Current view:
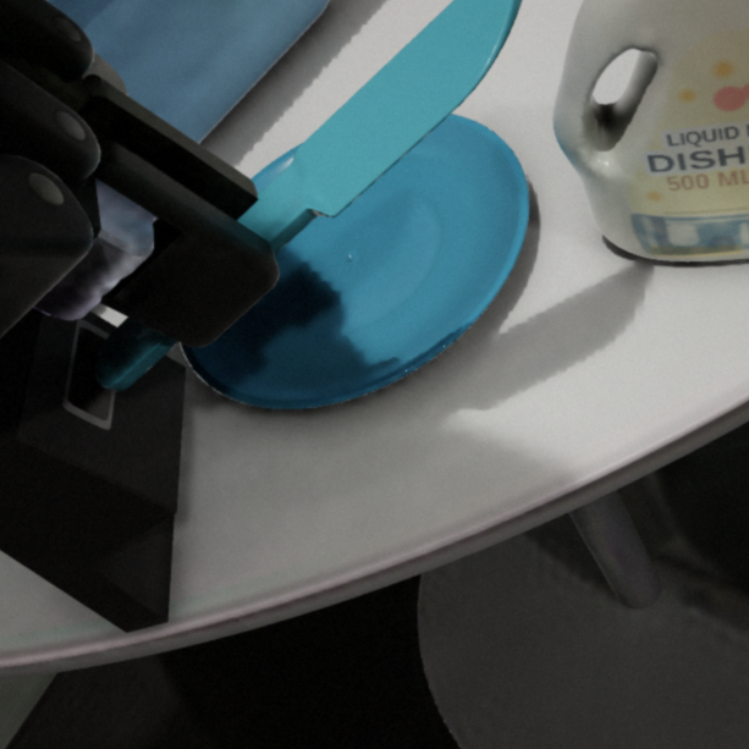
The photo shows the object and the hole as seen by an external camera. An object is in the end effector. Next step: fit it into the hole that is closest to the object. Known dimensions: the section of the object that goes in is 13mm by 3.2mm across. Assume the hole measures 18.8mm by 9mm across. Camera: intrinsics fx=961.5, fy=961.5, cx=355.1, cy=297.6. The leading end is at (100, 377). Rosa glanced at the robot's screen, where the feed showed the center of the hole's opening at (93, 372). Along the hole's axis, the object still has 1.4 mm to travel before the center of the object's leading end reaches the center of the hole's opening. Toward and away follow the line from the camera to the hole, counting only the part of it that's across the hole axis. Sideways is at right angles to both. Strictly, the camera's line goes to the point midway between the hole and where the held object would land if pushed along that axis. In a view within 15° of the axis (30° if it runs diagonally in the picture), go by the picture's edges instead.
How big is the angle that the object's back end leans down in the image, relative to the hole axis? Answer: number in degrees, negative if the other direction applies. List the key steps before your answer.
Leading end at (100, 377)
50 mm back along its center line: (287, 204)
If it were straight, that would be at (294, 237)
The difference has a component of 31.0 px up in the image
At about 6.03 px/mm, that's 31.0 / 6.03 = 5.1 mm
Its back end leans asin(5.1 / 50) = 6° that way, so its leading end points down in the image
=> -6

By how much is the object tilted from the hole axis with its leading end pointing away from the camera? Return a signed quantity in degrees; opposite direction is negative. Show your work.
Leading end at (100, 377)
50 mm back along its center line: (287, 204)
If it were straight, that would be at (294, 237)
The difference has a component of 17.6 px farther from the camera
At about 2.68 px/mm, that's 17.6 / 2.68 = 6.6 mm
Its back end leans asin(6.6 / 50) = 8° that way, so its leading end points closer to the camera
=> -8

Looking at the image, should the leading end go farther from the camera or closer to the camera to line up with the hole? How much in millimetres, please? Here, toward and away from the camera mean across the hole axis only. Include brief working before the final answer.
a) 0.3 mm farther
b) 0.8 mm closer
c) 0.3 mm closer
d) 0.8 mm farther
Leading end at (100, 377), hole at (93, 372)
Gap along the axis ≈ 1.4 mm
Pushed straight in, it lands at (96, 380)
Its miss has a component of 2.9 px closer to the camera
Scale that way ≈ 3.62 px/mm
Offset = 2.9 / 3.62 = 0.8 mm
=> d

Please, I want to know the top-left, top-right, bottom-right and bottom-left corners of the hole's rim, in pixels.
(80, 324), (117, 345), (107, 423), (67, 402)

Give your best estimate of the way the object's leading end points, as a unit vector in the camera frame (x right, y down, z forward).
[-0.72, 0.61, 0.32]

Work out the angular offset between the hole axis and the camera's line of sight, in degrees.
49
